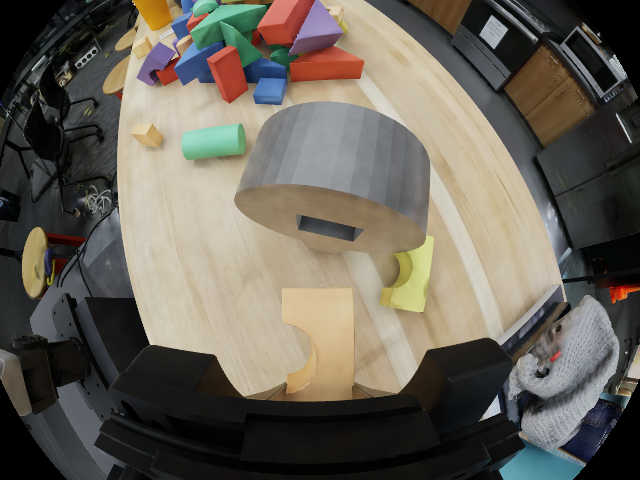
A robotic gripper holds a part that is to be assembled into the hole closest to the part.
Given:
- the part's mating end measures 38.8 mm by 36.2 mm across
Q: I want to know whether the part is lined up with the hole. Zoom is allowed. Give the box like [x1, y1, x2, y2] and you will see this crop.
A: [140, 140, 470, 470]
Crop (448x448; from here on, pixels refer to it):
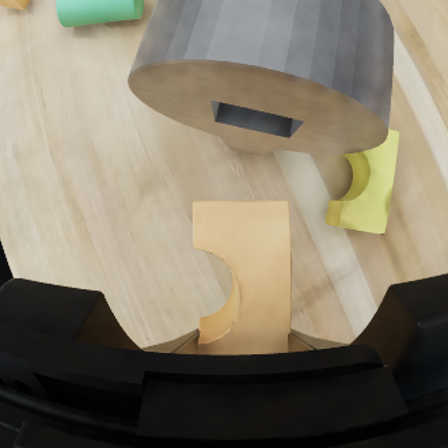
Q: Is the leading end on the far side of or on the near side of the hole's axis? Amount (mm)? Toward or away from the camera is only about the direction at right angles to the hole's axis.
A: Unclear from this view: probably between 8.0 mm to the near side and 3.0 mm to the far side. I'd look again from closer, or from another side.
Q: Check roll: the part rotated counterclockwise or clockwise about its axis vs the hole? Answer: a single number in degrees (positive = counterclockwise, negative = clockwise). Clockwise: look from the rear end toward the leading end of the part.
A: -4
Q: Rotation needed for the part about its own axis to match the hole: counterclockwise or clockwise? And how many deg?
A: counterclockwise, 4°
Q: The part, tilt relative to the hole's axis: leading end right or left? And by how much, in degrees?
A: left, 13°
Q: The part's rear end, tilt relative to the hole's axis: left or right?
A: right
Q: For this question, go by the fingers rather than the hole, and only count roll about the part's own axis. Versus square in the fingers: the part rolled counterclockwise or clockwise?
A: clockwise
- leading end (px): (237, 201)
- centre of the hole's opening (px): (254, 121)
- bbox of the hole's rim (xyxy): [210, 99, 305, 138]
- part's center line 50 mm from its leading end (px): (239, 310)
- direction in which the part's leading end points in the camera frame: [-0.02, -0.98, 0.21]
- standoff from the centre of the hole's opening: 37.0 mm
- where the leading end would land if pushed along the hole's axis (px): (255, 121)
